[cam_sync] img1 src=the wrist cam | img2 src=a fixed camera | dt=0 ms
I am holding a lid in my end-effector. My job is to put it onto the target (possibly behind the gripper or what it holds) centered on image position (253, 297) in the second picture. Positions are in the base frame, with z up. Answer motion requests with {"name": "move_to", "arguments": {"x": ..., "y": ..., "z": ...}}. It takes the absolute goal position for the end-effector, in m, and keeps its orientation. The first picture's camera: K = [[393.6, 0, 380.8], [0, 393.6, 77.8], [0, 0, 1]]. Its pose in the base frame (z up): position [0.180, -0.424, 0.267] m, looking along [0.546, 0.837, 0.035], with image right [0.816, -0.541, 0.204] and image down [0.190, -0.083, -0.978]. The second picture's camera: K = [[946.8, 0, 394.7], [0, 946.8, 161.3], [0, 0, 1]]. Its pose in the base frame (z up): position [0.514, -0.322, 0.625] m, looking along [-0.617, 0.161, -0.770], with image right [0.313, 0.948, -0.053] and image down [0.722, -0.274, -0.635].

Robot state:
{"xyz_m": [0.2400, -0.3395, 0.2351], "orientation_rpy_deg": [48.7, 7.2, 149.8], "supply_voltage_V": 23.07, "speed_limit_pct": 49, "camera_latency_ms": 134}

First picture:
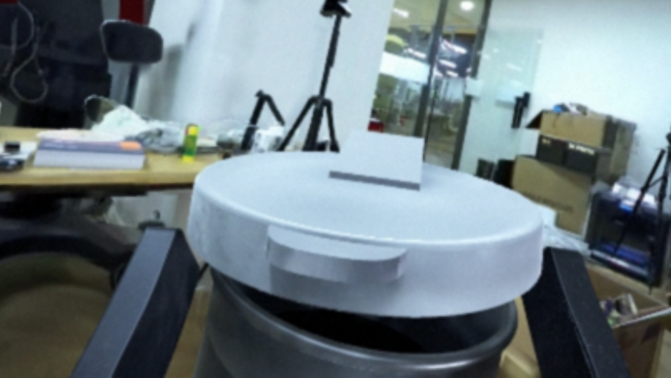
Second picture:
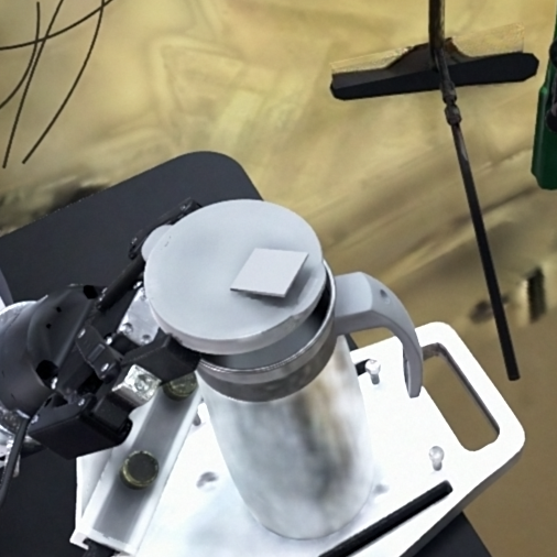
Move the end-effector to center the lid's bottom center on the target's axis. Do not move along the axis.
{"name": "move_to", "arguments": {"x": 0.2454, "y": -0.3346, "z": 0.2351}}

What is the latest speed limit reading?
49%
